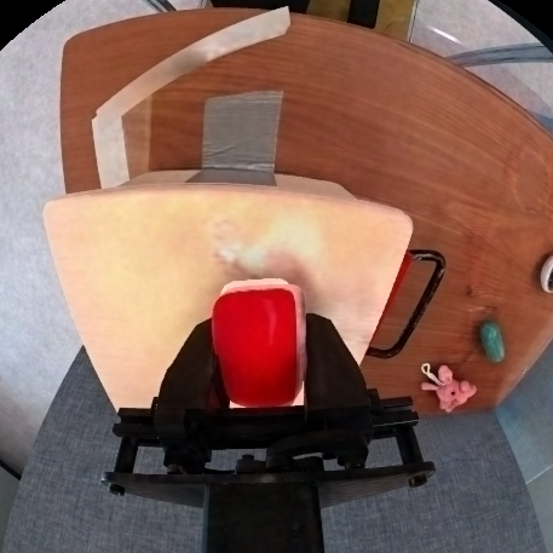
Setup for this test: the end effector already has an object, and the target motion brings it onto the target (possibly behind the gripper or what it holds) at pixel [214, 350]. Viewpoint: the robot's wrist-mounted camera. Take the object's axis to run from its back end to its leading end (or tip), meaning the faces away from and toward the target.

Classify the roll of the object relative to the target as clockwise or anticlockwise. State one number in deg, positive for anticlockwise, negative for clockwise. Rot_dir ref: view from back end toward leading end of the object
9

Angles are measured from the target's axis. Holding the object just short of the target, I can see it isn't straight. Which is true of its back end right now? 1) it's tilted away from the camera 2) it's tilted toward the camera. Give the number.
2

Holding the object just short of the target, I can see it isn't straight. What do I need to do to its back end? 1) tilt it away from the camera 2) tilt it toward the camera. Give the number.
1

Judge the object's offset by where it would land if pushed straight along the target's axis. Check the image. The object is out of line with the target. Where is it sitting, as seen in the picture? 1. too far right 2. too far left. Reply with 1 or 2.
1

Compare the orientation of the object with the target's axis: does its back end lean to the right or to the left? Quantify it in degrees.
Left, 1°

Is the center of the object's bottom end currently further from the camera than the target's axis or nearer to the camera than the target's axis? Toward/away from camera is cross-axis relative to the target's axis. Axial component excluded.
Nearer

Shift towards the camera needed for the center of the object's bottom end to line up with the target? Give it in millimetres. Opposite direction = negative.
-23

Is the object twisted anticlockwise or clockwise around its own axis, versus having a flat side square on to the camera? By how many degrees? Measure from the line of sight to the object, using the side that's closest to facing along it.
Anticlockwise, 6°
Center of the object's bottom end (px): [260, 328]
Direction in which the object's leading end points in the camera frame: [-0.04, -0.62, 0.78]

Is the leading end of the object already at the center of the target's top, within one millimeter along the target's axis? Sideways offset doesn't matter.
No
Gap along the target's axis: 6 mm
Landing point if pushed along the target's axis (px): [261, 319]
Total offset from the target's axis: 30 mm
